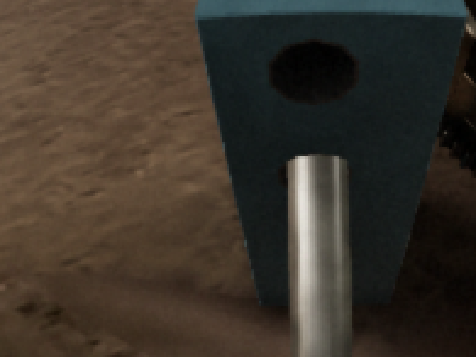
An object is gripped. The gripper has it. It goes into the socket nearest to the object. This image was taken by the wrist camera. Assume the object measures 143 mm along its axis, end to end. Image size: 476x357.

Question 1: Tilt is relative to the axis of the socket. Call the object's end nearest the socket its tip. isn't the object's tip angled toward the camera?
yes

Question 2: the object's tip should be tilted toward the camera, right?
no
